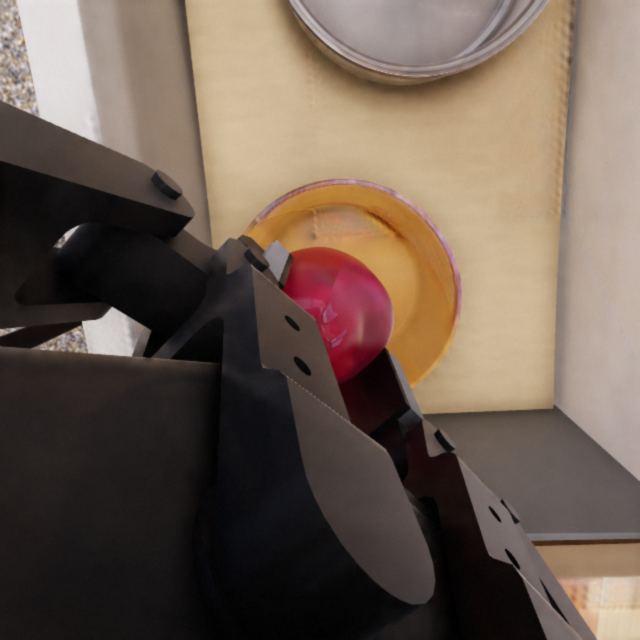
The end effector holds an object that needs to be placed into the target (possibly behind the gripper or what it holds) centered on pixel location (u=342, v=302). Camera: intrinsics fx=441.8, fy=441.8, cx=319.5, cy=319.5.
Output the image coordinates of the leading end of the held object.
(318, 310)

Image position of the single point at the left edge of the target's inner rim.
(230, 301)

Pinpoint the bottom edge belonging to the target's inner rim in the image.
(341, 406)

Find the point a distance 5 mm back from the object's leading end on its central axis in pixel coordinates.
(316, 314)

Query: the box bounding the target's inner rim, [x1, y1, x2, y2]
[231, 184, 456, 404]

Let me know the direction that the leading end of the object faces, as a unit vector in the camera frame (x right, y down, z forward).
[0.13, -0.25, 0.96]

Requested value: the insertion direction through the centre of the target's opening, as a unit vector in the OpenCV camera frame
[0.04, -0.25, 0.97]

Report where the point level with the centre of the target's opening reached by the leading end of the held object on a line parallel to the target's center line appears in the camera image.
(319, 304)

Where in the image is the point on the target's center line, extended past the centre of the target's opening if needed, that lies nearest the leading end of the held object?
(342, 308)

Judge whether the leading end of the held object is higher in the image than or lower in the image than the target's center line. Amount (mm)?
Lower, 1 mm

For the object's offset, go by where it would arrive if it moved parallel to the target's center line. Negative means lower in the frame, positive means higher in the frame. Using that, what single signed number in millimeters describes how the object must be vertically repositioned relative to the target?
+1 mm

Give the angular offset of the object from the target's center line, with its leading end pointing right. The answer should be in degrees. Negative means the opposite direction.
5.0

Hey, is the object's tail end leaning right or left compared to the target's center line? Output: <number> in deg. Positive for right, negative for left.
-5.0

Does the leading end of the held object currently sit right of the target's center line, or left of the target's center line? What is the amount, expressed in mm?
Left, 8 mm

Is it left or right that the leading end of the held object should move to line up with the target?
Right

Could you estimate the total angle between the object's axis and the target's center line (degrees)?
5.0°

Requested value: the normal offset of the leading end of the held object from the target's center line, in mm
8 mm
